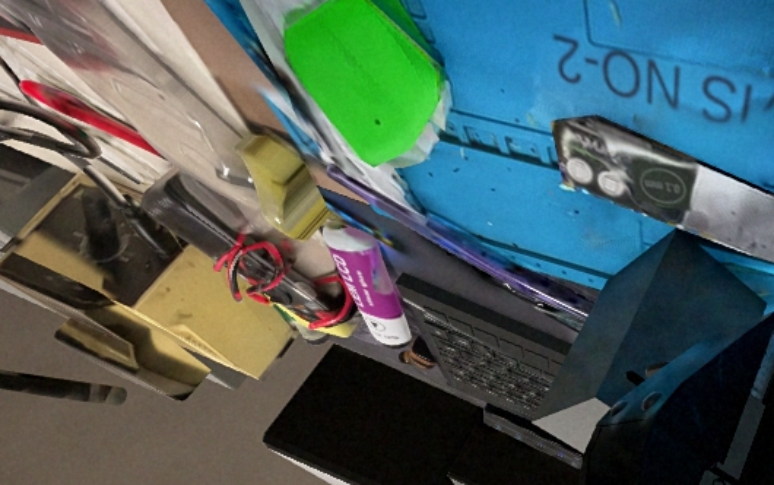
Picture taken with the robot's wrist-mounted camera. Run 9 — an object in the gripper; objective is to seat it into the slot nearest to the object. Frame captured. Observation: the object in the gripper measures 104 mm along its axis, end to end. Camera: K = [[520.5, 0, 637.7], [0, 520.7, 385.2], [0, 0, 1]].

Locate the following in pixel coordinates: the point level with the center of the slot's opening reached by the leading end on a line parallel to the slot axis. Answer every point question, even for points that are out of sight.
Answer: (635, 382)
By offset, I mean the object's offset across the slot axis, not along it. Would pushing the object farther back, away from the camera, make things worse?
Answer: No
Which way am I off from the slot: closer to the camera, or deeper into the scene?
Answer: Closer to the camera.
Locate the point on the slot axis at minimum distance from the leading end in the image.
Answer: (655, 375)
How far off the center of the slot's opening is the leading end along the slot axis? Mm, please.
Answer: 10.7 mm
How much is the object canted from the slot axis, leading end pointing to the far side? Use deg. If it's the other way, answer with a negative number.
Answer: 8
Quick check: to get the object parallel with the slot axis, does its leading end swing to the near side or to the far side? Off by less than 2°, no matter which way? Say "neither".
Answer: Near side
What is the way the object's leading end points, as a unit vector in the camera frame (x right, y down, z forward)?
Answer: [-0.44, 0.03, 0.90]
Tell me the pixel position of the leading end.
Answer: (651, 376)
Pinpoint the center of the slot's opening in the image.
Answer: (639, 381)
